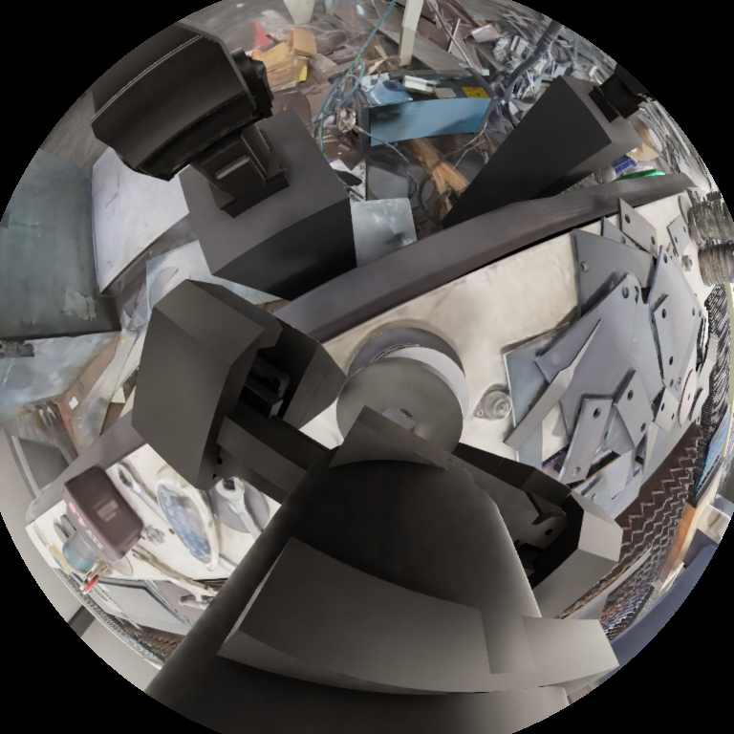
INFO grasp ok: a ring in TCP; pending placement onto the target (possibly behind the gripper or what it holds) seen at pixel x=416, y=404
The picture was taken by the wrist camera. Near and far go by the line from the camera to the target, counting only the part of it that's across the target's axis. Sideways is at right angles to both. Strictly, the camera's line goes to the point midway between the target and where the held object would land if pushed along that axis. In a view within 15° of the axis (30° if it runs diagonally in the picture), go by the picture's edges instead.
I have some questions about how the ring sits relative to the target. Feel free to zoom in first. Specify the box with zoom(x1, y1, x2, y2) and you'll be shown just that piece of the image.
zoom(290, 270, 540, 520)
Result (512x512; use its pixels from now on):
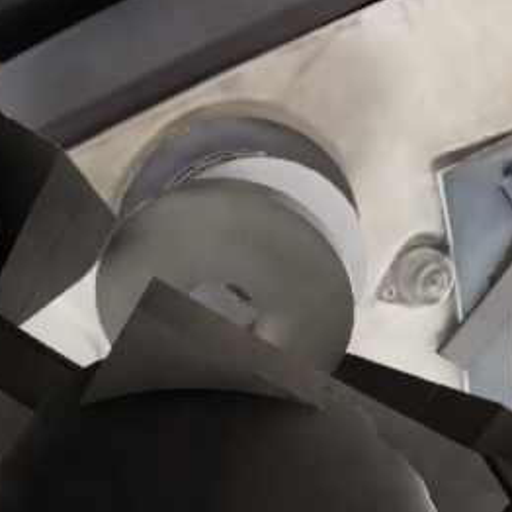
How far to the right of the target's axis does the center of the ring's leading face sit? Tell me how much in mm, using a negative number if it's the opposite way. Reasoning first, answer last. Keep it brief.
Leading end at (225, 300), target at (259, 275)
Gap along the axis ≈ 15.8 mm
Pushed straight on, it lands at (218, 284)
Its miss has a component of 39.9 px left
Scale that way ≈ 3.16 px/mm
Offset = 39.9 / 3.16 = 12.6 mm
Final answer: -12.6
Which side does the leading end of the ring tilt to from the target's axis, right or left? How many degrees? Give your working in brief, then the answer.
Leading end at (225, 300)
10 mm back along its center line: (218, 318)
If it were straight, that would be at (229, 311)
The difference has a component of 12.6 px left
At about 3.67 px/mm, that's 12.6 / 3.67 = 3.4 mm
Its back end leans asin(3.4 / 10) = 20° that way, so its leading end points right
Final answer: right, 20°
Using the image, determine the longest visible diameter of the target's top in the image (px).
231 px
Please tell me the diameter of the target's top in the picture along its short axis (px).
217 px
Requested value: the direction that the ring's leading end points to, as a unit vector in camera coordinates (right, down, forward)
[0.27, -0.33, 0.90]
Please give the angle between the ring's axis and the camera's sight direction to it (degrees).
31°
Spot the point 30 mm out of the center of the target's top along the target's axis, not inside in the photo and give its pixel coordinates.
(279, 306)
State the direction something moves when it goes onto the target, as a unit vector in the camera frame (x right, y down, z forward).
[-0.01, -0.14, 0.99]
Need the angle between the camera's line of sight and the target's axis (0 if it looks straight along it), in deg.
20°
